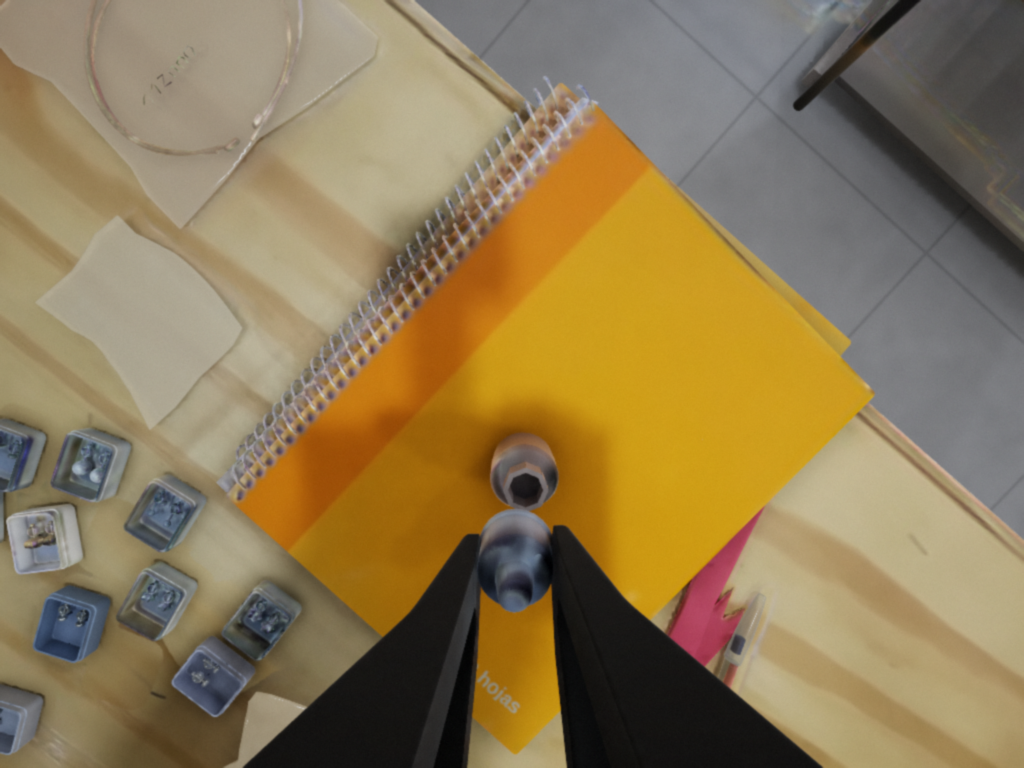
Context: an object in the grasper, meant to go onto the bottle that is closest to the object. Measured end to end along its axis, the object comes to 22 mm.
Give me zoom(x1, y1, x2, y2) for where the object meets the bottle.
zoom(400, 450, 610, 660)
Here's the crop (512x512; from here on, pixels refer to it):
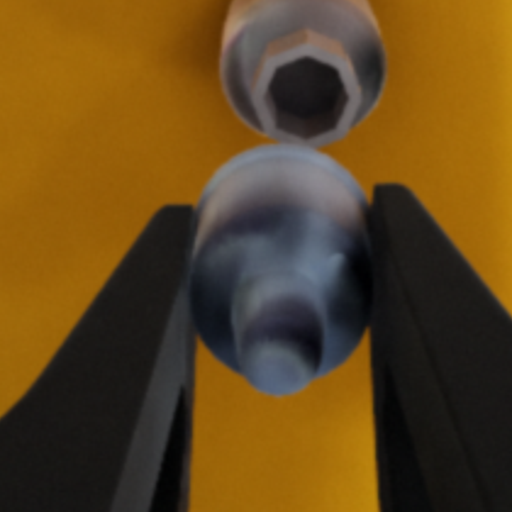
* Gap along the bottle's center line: 29 mm
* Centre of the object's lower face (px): (284, 229)
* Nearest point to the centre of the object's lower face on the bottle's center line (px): (311, 182)
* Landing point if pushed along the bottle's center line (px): (285, 134)

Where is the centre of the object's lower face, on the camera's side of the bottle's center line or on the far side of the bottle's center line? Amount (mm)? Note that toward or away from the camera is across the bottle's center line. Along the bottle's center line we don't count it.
Far side, 4 mm

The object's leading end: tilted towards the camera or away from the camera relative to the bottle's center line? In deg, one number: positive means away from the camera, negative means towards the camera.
-4.5

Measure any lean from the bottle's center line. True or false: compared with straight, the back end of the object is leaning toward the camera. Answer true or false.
false
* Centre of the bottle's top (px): (306, 97)
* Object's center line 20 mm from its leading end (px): (281, 350)
